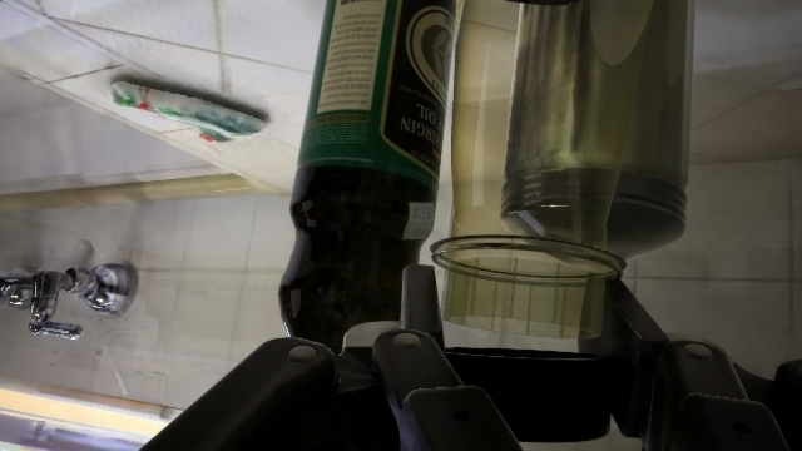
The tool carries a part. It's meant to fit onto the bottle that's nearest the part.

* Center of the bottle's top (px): (519, 327)
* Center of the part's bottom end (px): (517, 352)
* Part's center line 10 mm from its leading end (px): (516, 398)
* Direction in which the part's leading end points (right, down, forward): [0.04, -0.99, 0.12]
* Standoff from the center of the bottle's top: 5 mm
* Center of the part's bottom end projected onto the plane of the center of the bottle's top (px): (519, 327)
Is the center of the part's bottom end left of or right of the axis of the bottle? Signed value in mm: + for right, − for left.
0
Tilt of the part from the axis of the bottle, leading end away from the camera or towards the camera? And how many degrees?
7 degrees towards
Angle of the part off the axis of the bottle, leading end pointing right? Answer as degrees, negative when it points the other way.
-3
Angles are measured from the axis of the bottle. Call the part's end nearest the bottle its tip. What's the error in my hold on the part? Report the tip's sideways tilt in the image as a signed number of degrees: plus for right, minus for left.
-3°
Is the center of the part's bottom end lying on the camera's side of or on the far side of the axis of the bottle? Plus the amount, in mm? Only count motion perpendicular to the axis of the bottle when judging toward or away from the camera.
Hard to tell from this view: somewhere between 3 mm to the camera's side and 9 mm to the far side. A closer look or another angle would help.
